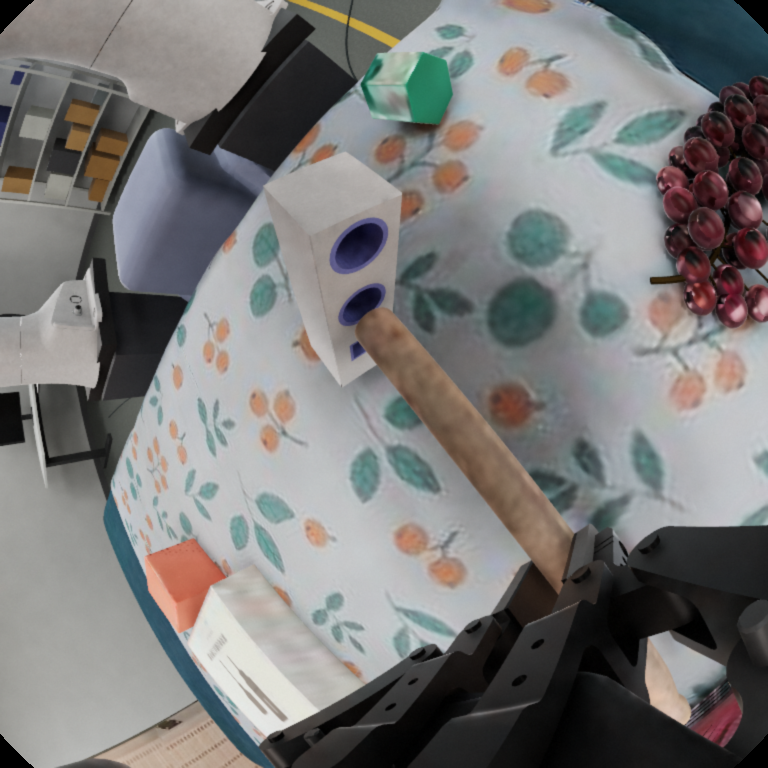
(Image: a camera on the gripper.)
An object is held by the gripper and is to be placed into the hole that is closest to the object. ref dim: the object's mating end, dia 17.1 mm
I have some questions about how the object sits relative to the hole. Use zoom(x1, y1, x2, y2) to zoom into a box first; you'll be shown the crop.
zoom(280, 260, 470, 450)
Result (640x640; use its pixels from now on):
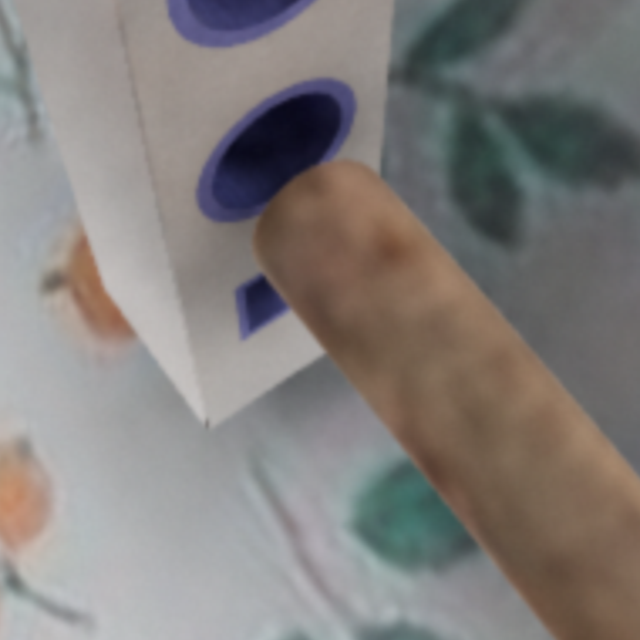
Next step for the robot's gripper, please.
Move the object 2 mm right and 2 mm toward the camera. Then guide it straight in.
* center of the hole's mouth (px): (278, 152)
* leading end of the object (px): (296, 195)
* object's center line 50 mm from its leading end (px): (580, 536)
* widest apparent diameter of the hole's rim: 158 px
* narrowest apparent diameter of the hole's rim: 76 px
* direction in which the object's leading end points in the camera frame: [-0.59, -0.75, 0.29]
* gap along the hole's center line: 5 mm
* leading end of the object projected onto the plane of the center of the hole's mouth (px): (272, 167)
